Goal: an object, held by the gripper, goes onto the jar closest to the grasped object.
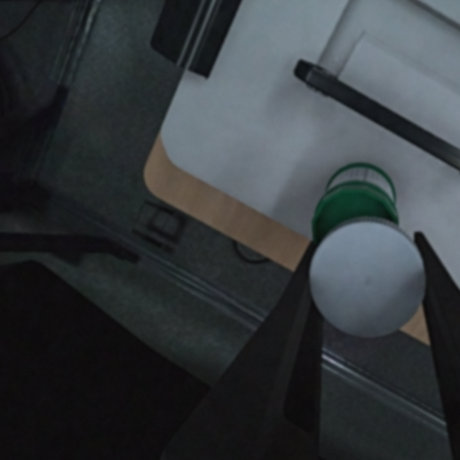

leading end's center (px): [367, 270]
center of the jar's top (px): [354, 231]
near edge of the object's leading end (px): [373, 216]
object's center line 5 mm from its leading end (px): [367, 275]
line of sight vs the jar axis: 23°
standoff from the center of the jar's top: 0.85 cm
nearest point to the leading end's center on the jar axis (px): [353, 240]
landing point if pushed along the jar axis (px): [368, 260]
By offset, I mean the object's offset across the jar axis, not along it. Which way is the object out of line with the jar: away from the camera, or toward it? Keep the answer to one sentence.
It is out of line away from the camera.
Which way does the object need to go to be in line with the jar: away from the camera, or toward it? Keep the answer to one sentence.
It needs to go toward the camera.
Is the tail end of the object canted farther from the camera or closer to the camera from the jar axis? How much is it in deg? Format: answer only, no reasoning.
closer, 10°
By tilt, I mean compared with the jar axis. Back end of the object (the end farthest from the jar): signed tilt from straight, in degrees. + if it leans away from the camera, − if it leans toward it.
-10°
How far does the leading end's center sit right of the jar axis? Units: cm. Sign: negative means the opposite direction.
0.65
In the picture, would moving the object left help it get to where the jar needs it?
Yes
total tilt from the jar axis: 10°
